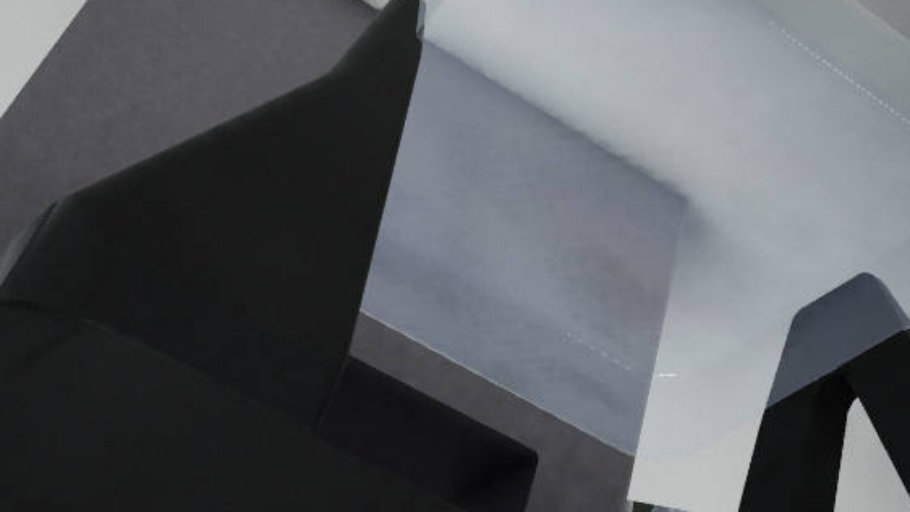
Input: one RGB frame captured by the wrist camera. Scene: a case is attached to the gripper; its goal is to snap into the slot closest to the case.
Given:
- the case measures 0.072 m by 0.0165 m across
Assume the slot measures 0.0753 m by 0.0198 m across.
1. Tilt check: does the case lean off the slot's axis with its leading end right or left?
Left
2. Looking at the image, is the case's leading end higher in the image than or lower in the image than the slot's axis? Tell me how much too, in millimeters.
6.6 mm higher
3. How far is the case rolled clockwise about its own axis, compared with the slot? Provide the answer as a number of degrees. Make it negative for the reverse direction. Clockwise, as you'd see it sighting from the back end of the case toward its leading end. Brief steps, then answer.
Across its leading end, its midline runs from [286, 222] to [646, 422]
Matched to the slot, that would run from [287, 219] to [646, 425]
So it's rolled about 1° counterclockwise
So: -1
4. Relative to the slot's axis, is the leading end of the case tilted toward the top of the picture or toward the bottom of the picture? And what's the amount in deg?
8° down
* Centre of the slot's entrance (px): [328, 407]
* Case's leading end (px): [477, 328]
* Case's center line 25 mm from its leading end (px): [576, 243]
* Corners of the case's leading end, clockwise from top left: [302, 182], [650, 380], [642, 466], [268, 265]
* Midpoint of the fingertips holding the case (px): [628, 169]
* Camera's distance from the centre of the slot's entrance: 18.3 cm
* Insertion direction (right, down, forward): [-0.48, 0.43, 0.76]
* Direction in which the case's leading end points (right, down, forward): [-0.55, 0.52, 0.65]
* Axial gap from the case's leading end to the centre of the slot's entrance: 25.2 mm
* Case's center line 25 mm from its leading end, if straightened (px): [565, 260]
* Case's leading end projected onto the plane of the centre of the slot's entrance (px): [406, 382]
